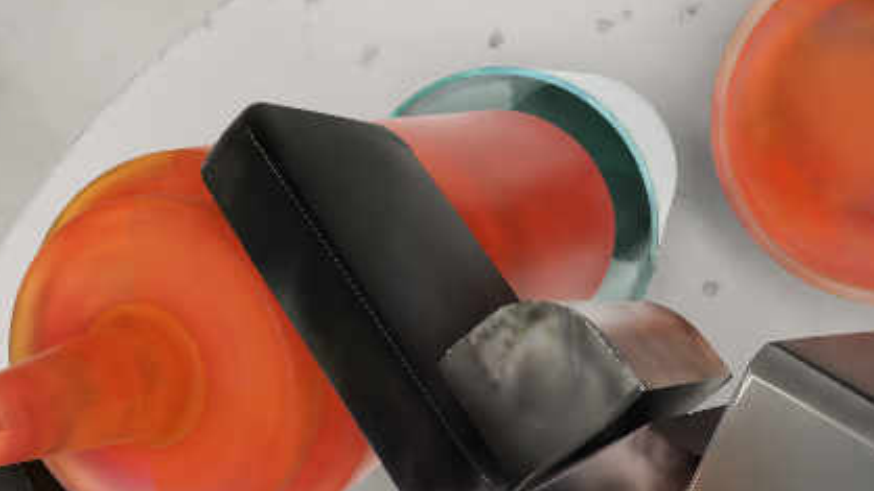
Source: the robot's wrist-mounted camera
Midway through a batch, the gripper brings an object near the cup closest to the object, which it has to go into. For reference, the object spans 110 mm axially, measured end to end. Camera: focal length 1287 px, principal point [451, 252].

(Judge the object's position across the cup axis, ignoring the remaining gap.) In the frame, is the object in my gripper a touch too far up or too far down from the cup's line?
up

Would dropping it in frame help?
Yes

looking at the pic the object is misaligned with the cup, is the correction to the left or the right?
to the left

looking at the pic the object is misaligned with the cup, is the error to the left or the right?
to the right

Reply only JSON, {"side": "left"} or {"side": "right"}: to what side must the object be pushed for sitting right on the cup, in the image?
{"side": "left"}
